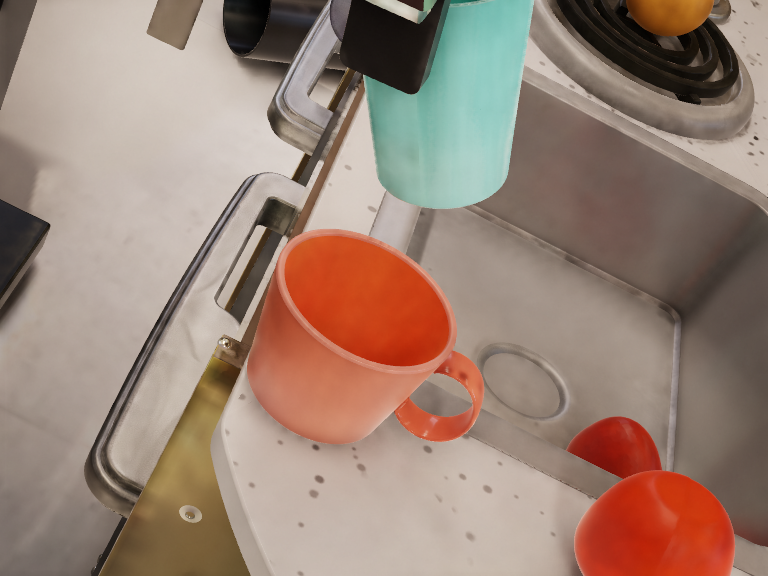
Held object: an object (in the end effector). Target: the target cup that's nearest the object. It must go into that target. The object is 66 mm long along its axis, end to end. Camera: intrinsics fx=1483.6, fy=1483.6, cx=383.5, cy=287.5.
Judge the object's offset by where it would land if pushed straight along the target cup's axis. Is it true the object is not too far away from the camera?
No
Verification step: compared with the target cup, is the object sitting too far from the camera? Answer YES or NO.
YES
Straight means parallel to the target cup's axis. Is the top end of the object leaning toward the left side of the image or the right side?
Left side
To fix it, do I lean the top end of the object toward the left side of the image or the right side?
Right side
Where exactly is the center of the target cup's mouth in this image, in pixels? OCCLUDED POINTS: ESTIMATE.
(369, 296)
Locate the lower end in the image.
(442, 171)
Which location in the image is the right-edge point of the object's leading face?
(505, 184)
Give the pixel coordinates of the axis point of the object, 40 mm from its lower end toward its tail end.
(442, 47)
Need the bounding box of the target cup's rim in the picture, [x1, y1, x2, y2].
[284, 232, 450, 365]
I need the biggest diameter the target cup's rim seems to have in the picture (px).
182 px
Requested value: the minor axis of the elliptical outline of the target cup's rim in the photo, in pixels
109 px
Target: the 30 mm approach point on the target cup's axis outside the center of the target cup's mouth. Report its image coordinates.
(413, 224)
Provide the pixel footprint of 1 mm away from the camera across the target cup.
2.0
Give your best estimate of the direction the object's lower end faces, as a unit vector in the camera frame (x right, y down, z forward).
[0.02, 0.77, 0.64]
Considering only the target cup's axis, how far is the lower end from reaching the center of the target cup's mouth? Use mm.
46.4 mm
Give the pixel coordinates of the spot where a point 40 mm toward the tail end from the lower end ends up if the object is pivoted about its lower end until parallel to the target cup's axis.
(509, 59)
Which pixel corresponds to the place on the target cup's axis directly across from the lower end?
(438, 181)
